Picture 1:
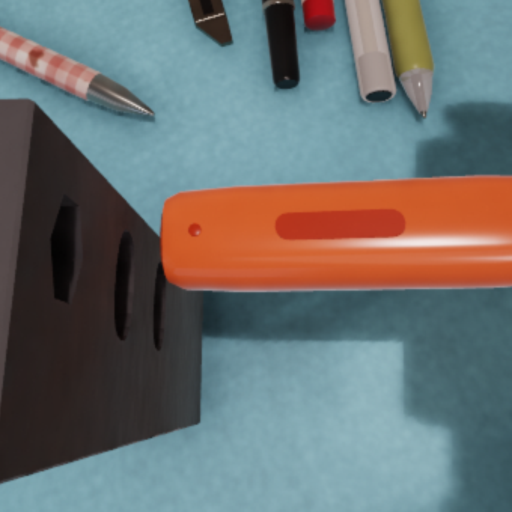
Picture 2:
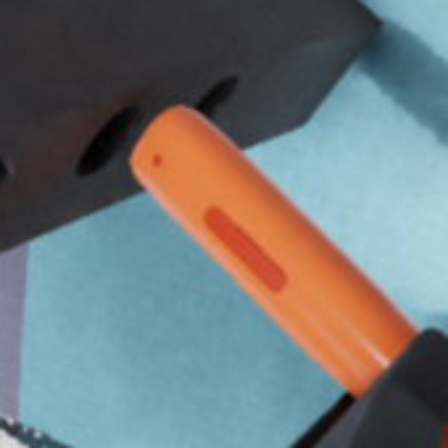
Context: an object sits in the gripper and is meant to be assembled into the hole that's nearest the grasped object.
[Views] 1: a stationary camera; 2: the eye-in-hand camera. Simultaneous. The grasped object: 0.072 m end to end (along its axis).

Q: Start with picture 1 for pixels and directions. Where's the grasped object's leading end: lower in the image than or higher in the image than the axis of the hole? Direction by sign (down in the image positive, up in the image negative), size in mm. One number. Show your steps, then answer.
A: Leading end at (165, 240), hole at (125, 284)
Gap along the axis ≈ 6.0 mm
Pushed straight in, it lands at (128, 239)
Its miss has a component of 44.9 px up in the image
Scale that way ≈ 6.41 px/mm
Offset = 44.9 / 6.41 = 7.0 mm
Answer: -7.0
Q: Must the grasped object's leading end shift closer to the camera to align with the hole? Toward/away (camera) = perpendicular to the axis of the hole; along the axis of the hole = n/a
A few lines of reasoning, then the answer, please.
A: Picture 1: leading end at (165, 240), hole at (125, 284)
Picture 2: leading end at (155, 133), hole at (110, 140)
Let g be the gap along the axis, d the offset away from picture 1's camera, and s the offset downward in picture 1
s ≈ -7.0 mm
In picture 1 it looks 6.2 mm out along the axis: 0.98 g + 0.22 d + 0.01 s = 6.2
In picture 2 it looks 6.3 mm across the axis (right is positive): 0.68 d - 0.73 s = 6.3
Solving: g = 6.0 mm, d = 1.8 mm
Answer: Yes
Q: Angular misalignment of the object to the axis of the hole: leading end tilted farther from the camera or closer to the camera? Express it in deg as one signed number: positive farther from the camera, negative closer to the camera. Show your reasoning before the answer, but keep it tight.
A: If it were straight, the object would be seen about 80° from end-on
It's seen about 77° from end-on
Its back end leans 80 - 77 = 3° closer to the camera, so its leading end points farther from the camera
Answer: 3
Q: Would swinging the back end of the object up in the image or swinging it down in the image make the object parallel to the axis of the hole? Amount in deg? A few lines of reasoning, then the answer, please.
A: Leading end at (165, 240)
30 mm back along its center line: (361, 234)
If it were straight, that would be at (361, 246)
The difference has a component of 11.3 px up in the image
At about 6.81 px/mm, that's 11.3 / 6.81 = 1.7 mm
Its back end leans asin(1.7 / 30) = 3° that way, so its leading end points down in the image
Answer: Down, 3°
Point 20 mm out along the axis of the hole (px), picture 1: (253, 290)
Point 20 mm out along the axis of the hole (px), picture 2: (188, 219)
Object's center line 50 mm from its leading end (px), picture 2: (364, 340)
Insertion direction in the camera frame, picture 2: [-0.70, -0.70, 0.10]
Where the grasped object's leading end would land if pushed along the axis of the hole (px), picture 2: (131, 109)
